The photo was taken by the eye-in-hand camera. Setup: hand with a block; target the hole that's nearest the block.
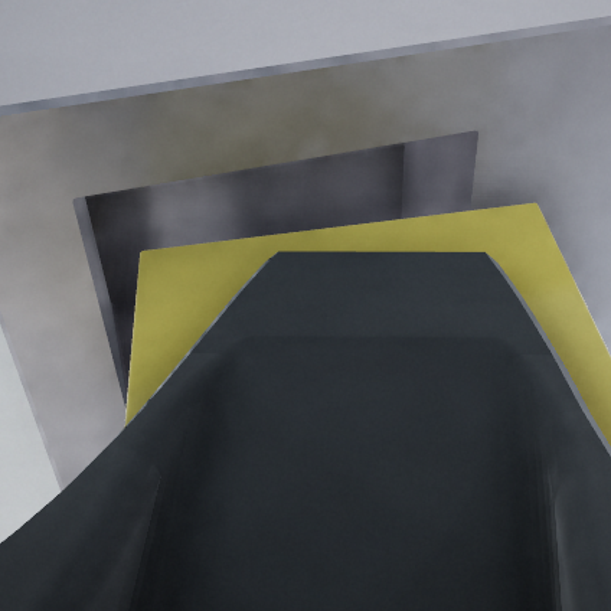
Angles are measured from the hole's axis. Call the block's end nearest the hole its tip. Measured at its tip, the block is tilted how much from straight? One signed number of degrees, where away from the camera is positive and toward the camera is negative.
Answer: +14°
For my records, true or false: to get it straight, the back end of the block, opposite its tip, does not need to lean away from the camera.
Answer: False
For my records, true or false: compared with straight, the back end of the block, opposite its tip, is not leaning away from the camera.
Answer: True
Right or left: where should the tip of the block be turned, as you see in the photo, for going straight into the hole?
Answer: left
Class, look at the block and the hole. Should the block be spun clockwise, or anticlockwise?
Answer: clockwise
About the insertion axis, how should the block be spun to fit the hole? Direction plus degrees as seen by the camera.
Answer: CW 2°
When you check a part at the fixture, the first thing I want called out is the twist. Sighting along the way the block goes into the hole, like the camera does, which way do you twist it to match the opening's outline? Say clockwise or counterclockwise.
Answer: clockwise
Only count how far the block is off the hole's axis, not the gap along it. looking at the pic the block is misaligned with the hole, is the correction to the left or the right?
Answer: to the left
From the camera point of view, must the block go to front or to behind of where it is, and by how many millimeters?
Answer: To front, 4.3 mm
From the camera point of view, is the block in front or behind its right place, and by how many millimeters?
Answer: Behind, 4.3 mm
